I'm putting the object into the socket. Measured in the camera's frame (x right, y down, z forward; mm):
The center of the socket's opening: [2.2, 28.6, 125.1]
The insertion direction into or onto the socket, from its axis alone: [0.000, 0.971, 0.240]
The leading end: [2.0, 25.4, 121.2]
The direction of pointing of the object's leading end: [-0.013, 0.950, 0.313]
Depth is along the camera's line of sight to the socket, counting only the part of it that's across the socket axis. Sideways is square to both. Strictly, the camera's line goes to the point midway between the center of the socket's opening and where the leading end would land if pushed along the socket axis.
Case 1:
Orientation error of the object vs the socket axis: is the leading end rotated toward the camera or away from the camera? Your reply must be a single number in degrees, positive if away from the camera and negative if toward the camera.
4
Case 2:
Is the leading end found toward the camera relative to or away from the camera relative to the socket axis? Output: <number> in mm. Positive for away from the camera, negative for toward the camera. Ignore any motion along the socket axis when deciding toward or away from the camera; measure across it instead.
-3.1
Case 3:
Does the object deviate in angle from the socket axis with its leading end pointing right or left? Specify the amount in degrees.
1° left
